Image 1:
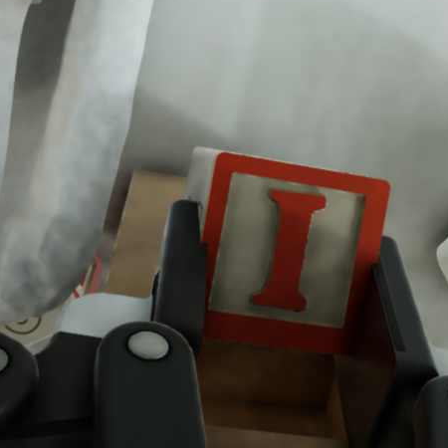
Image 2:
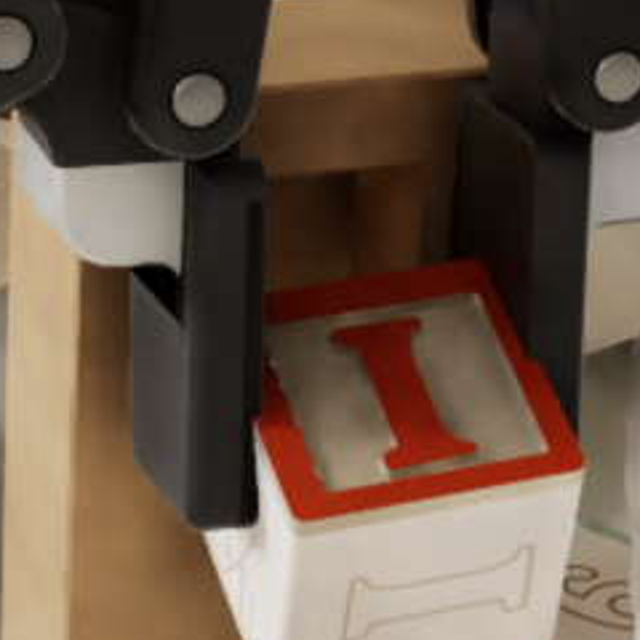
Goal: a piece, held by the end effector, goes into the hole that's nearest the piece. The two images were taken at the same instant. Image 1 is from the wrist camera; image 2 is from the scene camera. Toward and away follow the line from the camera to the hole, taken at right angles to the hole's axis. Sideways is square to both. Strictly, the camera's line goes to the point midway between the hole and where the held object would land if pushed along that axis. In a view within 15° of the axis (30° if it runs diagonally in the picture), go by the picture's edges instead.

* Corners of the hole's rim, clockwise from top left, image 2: (145, 189), (425, 161), (404, 427), (134, 463)
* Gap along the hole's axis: 7 mm

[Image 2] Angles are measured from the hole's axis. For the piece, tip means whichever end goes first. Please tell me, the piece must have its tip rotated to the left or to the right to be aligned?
To the left.
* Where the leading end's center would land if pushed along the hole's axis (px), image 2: (315, 354)
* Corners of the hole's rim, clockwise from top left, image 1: (191, 318), (343, 337), (373, 443), (187, 422)

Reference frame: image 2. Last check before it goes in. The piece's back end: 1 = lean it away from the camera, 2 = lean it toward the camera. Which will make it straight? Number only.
2
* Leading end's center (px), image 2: (338, 383)
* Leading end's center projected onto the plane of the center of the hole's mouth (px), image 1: (249, 355)
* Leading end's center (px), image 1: (255, 323)

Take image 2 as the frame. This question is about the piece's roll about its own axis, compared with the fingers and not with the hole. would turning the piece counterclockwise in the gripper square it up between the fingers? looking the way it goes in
no

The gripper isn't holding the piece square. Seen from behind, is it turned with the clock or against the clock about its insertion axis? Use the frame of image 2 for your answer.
It's turned against the clock.
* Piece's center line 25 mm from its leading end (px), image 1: (279, 186)
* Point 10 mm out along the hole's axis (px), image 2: (314, 356)
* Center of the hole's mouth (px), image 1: (274, 375)
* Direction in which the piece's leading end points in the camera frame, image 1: [-0.17, 0.98, 0.01]
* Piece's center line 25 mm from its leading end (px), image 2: (414, 564)

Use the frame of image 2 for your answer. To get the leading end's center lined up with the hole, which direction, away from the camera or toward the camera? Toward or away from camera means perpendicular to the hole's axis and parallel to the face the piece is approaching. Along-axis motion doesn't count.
Toward

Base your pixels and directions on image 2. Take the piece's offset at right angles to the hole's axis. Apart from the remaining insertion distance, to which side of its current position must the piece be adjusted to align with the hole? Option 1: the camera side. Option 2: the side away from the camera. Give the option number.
1

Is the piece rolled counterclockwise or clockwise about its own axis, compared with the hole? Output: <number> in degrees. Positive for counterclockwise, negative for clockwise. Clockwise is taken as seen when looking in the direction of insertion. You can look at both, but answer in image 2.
6

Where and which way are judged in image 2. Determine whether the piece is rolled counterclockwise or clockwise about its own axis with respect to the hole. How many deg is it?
Counterclockwise, 6°
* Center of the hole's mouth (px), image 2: (279, 312)

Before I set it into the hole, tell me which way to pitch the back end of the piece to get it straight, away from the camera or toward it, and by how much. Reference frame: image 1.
Toward the camera by 18°
